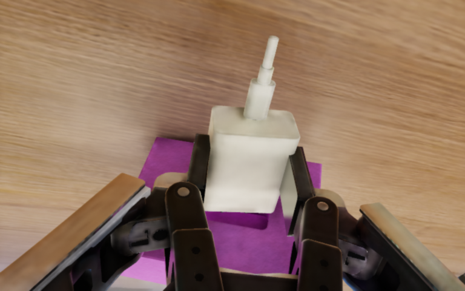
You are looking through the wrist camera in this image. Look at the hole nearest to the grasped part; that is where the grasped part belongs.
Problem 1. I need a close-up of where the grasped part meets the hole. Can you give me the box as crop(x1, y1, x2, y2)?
crop(80, 0, 360, 280)
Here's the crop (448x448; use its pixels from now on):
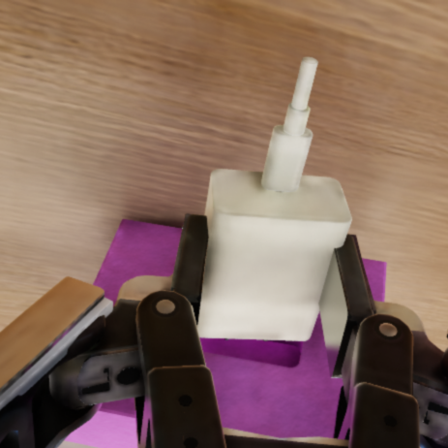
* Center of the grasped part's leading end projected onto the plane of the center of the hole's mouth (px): x=245, y=339
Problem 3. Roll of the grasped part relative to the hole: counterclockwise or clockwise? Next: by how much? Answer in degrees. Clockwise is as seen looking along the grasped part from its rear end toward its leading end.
16 degrees counterclockwise
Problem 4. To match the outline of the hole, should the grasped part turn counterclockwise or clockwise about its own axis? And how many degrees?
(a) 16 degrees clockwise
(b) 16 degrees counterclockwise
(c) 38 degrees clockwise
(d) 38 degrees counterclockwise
a
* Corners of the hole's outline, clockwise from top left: x=198, y=294, x=307, y=313, x=298, y=369, x=182, y=347
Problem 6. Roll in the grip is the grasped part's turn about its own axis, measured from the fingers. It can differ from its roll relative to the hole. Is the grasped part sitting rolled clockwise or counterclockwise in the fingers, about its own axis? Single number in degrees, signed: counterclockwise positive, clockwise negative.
7
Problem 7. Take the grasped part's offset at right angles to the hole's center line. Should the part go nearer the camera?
No
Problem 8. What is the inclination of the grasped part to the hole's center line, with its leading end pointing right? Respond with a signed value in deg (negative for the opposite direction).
-8
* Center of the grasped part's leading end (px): x=245, y=333
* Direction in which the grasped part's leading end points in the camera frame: [-0.16, 0.76, 0.63]
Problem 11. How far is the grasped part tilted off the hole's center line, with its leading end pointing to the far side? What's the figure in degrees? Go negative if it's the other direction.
-8
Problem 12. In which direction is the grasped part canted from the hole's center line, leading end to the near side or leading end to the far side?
Near side
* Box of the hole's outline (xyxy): [182, 294, 307, 369]
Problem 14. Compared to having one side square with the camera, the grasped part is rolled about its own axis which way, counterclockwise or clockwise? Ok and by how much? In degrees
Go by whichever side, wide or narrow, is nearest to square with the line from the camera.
16 degrees counterclockwise
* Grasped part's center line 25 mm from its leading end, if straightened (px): x=247, y=286
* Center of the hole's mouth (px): x=246, y=330
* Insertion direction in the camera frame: [-0.02, 0.67, 0.74]
